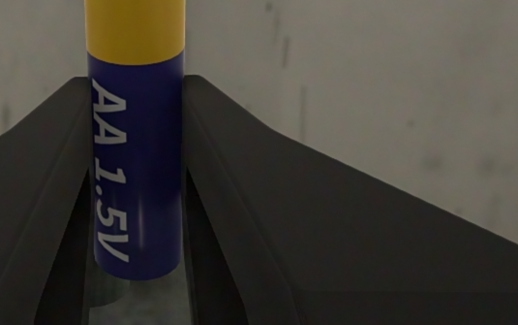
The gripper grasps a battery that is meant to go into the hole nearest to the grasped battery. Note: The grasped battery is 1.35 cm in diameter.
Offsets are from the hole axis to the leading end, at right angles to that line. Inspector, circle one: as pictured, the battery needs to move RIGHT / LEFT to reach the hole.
Left
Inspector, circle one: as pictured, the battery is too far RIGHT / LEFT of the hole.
Right
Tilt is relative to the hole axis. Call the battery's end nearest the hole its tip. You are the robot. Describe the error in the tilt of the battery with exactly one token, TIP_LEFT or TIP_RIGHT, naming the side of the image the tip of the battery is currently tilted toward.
TIP_RIGHT
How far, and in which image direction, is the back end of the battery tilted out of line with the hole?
4.8° to the left
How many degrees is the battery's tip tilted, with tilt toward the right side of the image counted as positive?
4.8°
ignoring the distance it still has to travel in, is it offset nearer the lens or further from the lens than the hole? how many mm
further from the lens, 2.8 mm
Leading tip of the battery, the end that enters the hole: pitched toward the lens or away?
Away
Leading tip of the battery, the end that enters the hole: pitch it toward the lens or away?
Toward the lens
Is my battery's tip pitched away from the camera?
Yes.
